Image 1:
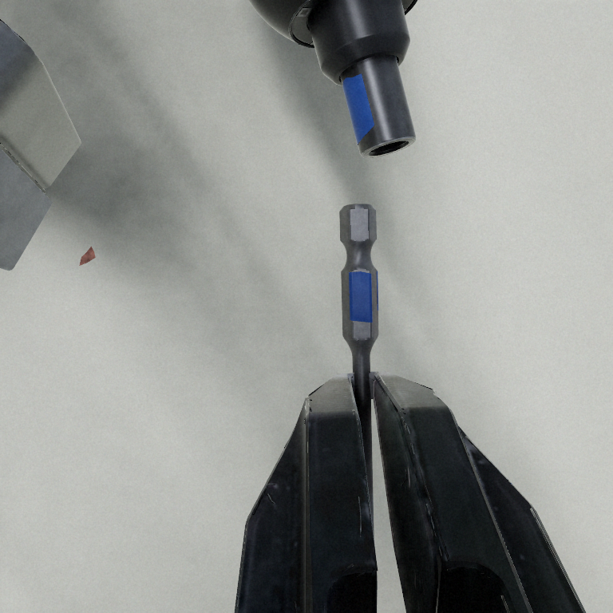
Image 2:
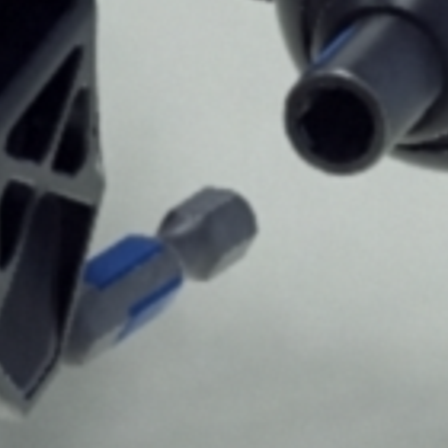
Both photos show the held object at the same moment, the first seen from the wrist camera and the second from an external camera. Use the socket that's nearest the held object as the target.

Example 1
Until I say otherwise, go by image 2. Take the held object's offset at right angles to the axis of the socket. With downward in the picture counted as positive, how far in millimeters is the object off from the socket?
+6.7 mm

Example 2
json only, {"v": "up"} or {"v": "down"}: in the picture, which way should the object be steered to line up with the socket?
{"v": "up"}

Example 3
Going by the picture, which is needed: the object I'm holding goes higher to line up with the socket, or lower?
higher

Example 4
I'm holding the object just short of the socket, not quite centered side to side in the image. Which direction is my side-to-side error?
Leftward.

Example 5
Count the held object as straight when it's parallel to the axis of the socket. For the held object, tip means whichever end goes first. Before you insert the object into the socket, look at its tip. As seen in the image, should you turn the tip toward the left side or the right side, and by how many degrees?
The left side, 13 degrees

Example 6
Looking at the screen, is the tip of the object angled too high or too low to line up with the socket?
Too high

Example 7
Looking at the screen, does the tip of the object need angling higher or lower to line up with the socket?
Lower
